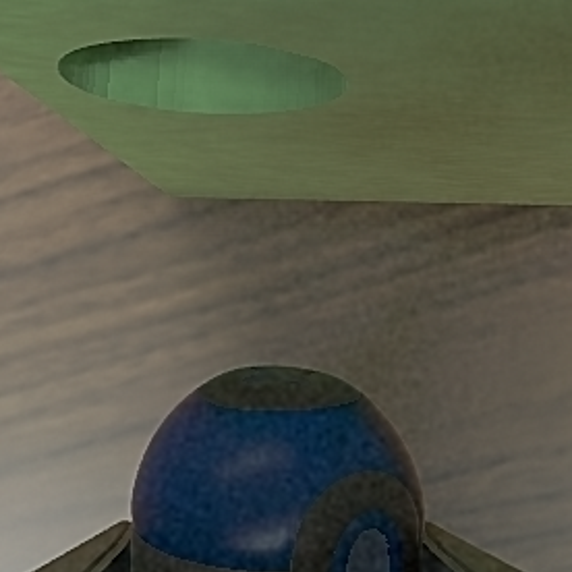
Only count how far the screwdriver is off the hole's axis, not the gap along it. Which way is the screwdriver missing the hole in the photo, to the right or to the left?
It's missing it to the right.
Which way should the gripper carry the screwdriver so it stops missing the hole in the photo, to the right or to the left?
It should carry it to the left.
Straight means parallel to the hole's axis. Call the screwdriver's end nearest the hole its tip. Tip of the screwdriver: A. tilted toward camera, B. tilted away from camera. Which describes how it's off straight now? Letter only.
A
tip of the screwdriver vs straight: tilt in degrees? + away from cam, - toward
-14°
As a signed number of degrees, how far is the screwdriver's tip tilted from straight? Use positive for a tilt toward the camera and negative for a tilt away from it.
+14°
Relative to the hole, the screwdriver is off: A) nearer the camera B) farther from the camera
B
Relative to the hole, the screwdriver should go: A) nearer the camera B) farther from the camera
A
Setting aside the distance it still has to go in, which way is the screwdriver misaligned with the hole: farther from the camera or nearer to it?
Farther
